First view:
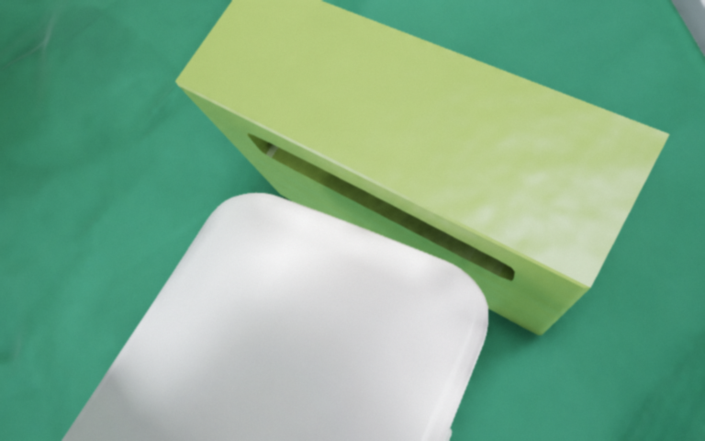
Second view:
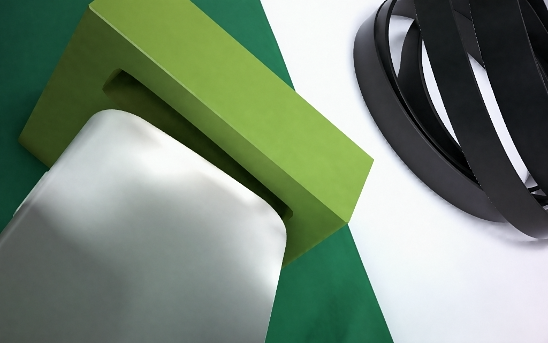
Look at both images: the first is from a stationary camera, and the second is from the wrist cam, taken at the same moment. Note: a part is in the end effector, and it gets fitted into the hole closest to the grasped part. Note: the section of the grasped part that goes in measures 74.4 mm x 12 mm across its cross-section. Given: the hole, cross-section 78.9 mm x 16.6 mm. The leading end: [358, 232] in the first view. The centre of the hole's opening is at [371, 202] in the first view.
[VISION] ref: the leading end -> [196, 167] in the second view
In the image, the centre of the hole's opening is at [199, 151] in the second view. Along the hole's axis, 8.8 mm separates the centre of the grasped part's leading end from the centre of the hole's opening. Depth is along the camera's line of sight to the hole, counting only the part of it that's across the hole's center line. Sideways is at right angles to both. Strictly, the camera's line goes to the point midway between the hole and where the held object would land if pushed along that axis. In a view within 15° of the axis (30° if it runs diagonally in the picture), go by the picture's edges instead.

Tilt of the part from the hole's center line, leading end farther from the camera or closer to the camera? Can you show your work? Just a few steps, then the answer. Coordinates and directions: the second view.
If it were straight, the part would be seen about 48° from end-on
It's seen about 38° from end-on
Its back end leans 48 - 38 = 10° closer to the camera, so its leading end points farther from the camera
Answer: farther
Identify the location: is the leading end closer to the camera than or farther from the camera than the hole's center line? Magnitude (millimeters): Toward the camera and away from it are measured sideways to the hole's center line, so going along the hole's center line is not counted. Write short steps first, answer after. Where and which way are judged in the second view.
The second view: leading end at [196, 167], hole at [199, 151]
The first view: leading end at [358, 232], hole at [371, 202]
Let g be the gap along the axis, d the offset away from the second view's camera, and s the offset to the right in the second view
s ≈ 2.3 mm
In the second view it looks 4.7 mm out along the axis: 0.73 g + 0.69 d = 4.7
In the first view it looks 8.0 mm out along the axis: 0.98 g + 0.19 d - 0.08 s = 8.0
Solving: g = 8.8 mm, d = -2.5 mm
Answer: 2.5 mm closer
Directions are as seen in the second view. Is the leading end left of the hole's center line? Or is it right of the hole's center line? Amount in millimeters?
2.3 mm right
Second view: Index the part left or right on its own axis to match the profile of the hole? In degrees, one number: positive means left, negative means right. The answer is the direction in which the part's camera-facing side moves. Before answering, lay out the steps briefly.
Across its leading end, its midline runs from [121, 118] to [267, 212]
Matched to the hole, that would run from [122, 116] to [266, 214]
So it's rolled about 2° left
Answer: -2
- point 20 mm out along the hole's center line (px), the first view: [330, 269]
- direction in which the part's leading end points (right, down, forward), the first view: [0.44, -0.82, 0.37]
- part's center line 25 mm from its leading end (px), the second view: [176, 214]
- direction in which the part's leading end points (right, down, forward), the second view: [0.15, -0.57, 0.80]
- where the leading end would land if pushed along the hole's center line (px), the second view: [208, 151]
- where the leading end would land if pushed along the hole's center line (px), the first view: [376, 202]
